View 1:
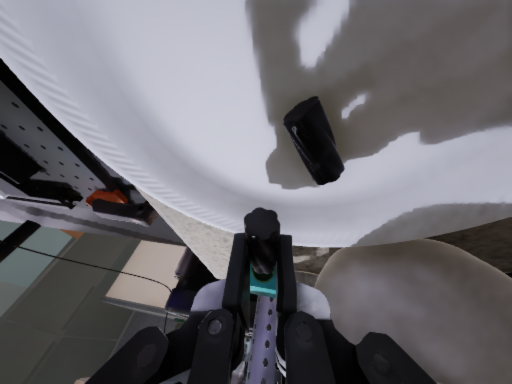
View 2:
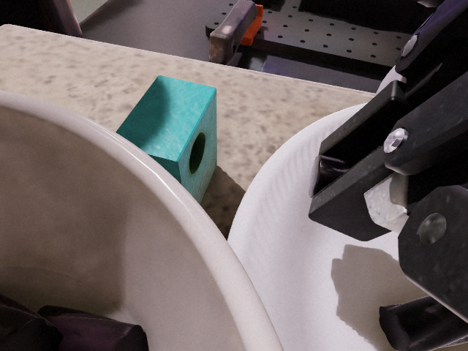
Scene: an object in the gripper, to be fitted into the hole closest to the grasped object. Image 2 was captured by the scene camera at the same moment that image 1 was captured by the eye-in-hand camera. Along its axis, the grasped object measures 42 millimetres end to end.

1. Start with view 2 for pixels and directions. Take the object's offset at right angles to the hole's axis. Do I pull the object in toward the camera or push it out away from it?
Push it out away from the camera, 9.4 mm.
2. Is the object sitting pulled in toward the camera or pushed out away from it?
Pulled in toward the camera, 9.4 mm.
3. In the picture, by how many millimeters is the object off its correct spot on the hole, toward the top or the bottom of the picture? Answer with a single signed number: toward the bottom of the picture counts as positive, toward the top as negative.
-2.4 mm
